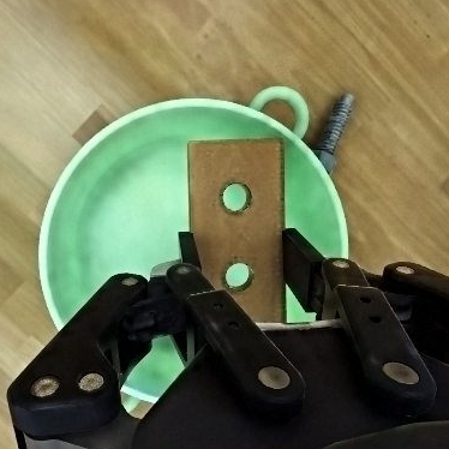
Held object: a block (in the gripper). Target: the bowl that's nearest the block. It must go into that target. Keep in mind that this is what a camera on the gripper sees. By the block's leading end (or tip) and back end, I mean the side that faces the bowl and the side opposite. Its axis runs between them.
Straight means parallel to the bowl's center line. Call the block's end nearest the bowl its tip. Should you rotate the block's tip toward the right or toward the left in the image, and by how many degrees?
Toward the left, 4°

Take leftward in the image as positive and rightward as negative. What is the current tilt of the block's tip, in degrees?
-4°

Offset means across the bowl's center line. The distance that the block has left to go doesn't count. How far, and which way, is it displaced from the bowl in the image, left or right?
16.4 mm right

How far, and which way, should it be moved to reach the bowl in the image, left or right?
16.4 mm left

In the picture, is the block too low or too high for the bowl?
It's too high in the picture.
